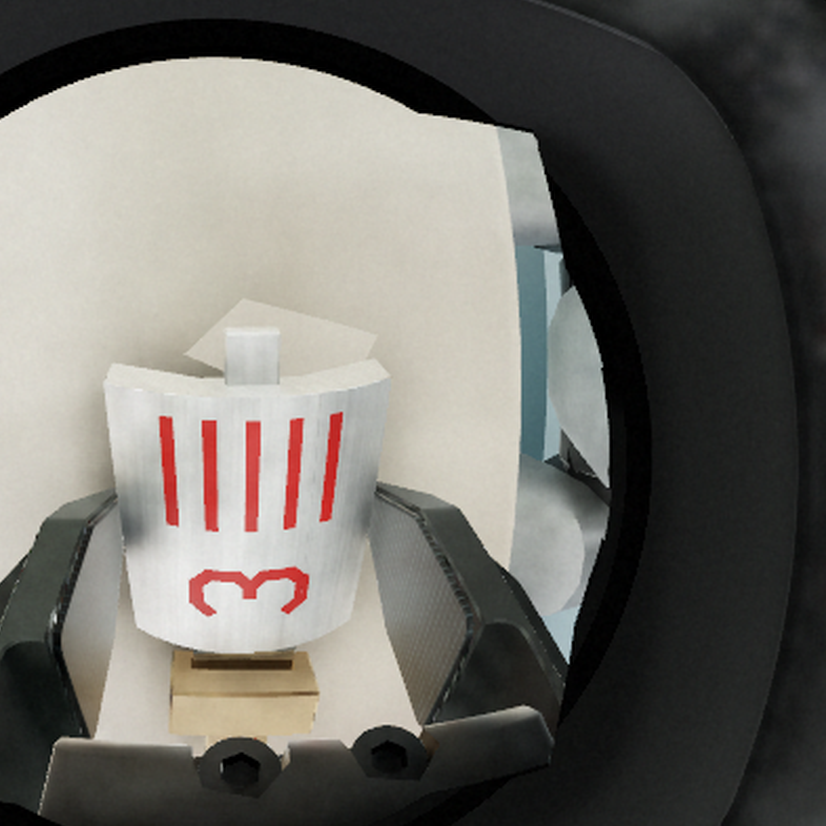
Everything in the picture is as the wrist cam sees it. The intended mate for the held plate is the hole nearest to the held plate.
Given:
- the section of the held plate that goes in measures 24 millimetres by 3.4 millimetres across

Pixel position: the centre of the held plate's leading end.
(244, 654)
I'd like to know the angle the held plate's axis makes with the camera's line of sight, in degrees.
39°
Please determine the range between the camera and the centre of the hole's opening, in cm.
12.9 cm
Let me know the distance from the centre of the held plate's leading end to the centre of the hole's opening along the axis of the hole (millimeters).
1.6 mm
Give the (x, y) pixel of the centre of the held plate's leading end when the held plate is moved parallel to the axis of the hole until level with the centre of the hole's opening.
(243, 659)
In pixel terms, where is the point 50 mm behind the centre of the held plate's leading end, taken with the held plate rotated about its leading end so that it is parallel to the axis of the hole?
(263, 453)
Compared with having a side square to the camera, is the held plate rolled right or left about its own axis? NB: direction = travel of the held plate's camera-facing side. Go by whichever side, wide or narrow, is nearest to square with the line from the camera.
right
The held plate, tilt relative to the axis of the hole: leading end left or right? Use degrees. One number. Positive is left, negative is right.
-2
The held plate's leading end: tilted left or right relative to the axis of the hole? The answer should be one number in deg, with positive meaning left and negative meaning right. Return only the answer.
-2
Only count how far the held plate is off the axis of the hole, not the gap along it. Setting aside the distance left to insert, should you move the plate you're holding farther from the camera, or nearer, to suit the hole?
Nearer
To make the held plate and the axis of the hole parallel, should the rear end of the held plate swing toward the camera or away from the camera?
away
